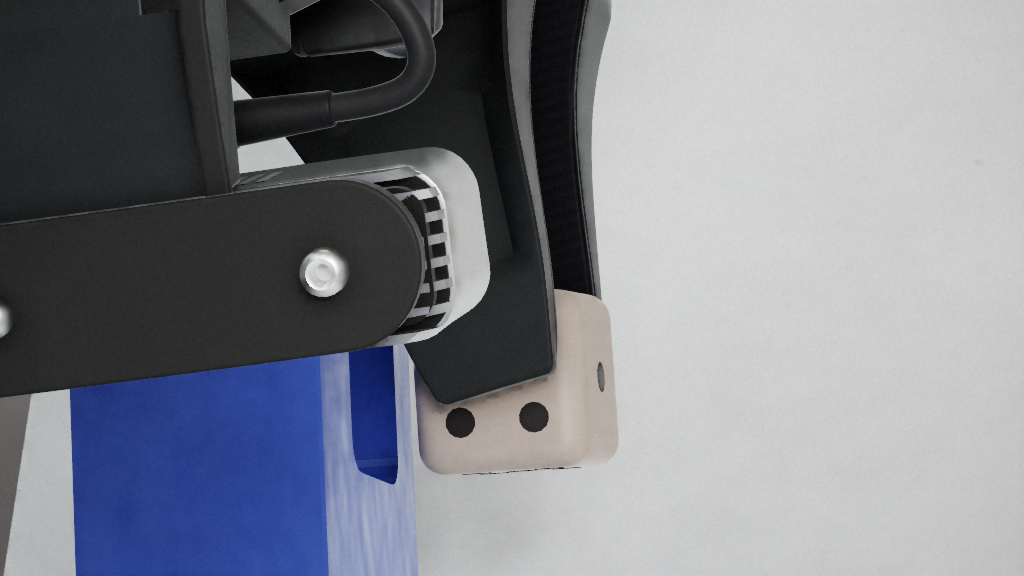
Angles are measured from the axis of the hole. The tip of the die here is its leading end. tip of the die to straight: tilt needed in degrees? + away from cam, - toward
-3°

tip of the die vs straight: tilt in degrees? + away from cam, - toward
+3°

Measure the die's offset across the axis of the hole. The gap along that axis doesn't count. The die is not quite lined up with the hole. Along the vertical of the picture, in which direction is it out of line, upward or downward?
Downward

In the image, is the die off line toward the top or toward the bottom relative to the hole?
Toward the bottom

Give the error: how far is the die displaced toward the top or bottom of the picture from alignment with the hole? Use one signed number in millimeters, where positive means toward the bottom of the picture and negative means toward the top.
+3 mm
